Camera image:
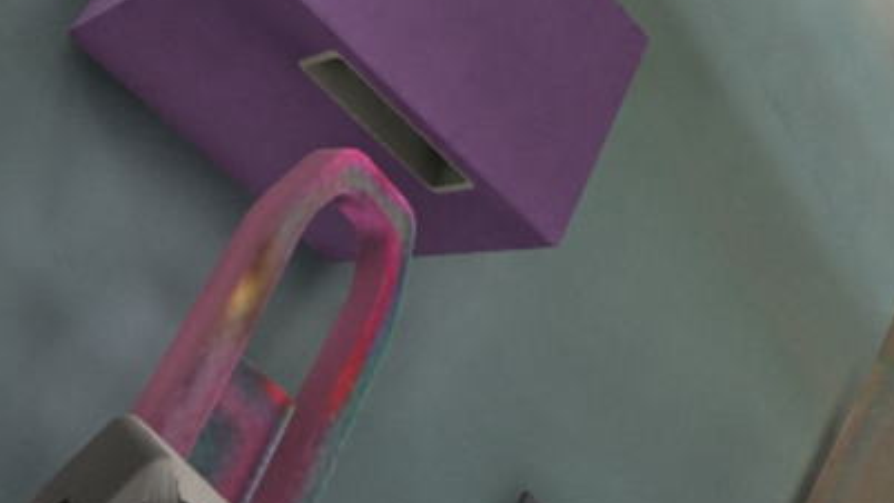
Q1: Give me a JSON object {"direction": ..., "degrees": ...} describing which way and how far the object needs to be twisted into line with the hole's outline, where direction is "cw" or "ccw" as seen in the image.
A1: {"direction": "ccw", "degrees": 10}

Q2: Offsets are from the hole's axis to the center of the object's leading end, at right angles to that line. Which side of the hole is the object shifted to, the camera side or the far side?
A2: The camera side, 3.4 mm.

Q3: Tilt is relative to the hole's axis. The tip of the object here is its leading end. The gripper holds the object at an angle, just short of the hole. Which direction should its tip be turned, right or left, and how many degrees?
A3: Right, 2 degrees

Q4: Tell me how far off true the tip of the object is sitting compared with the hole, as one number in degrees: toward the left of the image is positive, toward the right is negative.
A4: 2°

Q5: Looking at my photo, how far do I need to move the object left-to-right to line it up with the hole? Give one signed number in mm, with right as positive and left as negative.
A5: -1.5 mm

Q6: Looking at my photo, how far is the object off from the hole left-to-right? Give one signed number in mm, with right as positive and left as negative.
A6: +1.5 mm
